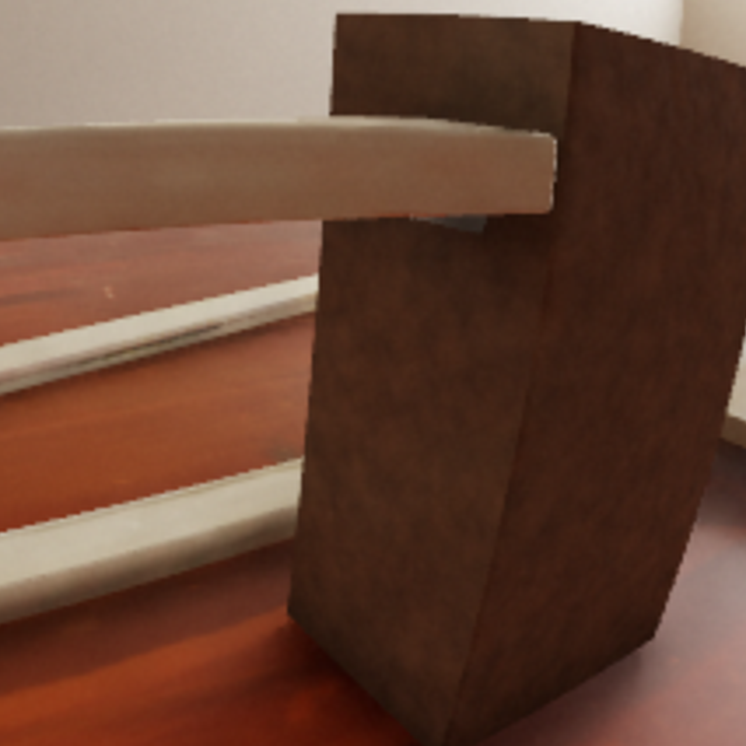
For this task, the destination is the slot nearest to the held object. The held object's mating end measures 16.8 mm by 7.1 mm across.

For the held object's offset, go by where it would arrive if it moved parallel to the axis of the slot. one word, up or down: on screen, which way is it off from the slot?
up
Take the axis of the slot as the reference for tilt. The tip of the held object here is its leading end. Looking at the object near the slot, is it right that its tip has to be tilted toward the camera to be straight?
No
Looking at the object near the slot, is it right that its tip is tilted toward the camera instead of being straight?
Yes
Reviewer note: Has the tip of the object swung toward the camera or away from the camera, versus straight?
The tip has swung 3.5° toward the camera.
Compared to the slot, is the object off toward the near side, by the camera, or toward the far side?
Toward the near side, 9 mm.
